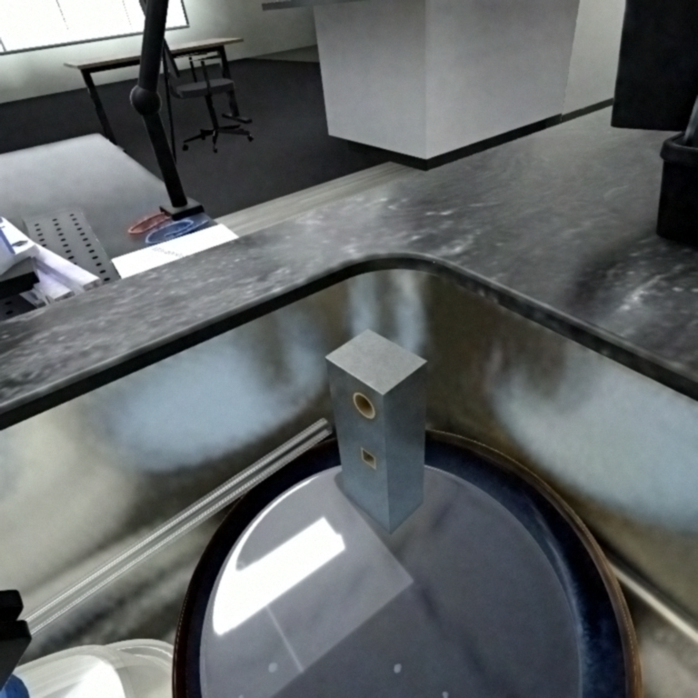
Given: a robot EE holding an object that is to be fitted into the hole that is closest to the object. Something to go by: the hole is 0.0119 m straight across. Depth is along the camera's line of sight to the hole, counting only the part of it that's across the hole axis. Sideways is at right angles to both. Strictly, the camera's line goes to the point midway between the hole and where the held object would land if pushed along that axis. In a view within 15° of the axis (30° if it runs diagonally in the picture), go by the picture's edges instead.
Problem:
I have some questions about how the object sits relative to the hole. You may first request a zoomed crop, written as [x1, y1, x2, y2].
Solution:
[270, 360, 410, 500]
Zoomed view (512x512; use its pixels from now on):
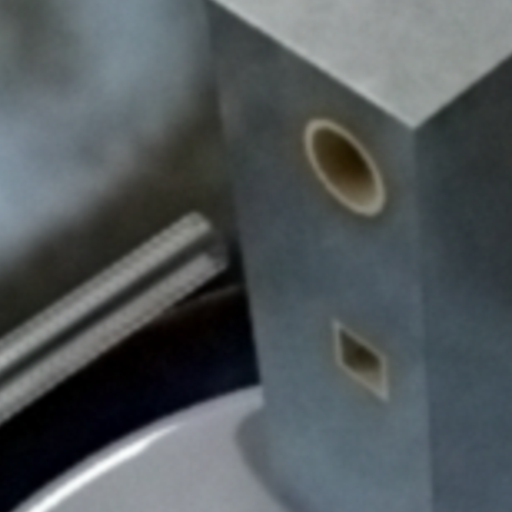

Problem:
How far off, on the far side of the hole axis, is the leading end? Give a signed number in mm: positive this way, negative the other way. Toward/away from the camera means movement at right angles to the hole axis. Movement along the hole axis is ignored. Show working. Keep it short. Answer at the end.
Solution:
Leading end at [208, 240], hole at [343, 167]
Gap along the axis ≈ 18.0 mm
Pushed straight in, it lands at [311, 163]
Its miss has a component of 23.8 px farther from the camera
Scale that way ≈ 3.53 px/mm
Offset = 23.8 / 3.53 = 6.7 mm
Final answer: 6.7

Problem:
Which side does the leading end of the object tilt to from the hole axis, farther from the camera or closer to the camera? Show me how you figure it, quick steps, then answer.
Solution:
If it were straight, the object would be seen about 68° from end-on
It's seen about 65° from end-on
Its back end leans 68 - 65 = 3° closer to the camera, so its leading end points farther from the camera
Final answer: Farther

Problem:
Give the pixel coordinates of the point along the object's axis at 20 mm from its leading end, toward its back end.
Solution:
[81, 326]

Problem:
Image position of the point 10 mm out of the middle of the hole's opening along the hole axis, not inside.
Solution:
[286, 210]

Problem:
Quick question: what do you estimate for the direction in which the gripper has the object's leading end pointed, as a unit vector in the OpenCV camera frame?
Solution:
[0.73, -0.43, 0.53]

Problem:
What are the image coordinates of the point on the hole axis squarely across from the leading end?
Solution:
[239, 246]

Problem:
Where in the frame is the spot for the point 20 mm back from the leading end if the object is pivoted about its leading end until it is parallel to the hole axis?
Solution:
[83, 333]

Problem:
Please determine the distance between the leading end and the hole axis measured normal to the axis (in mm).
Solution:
7.3
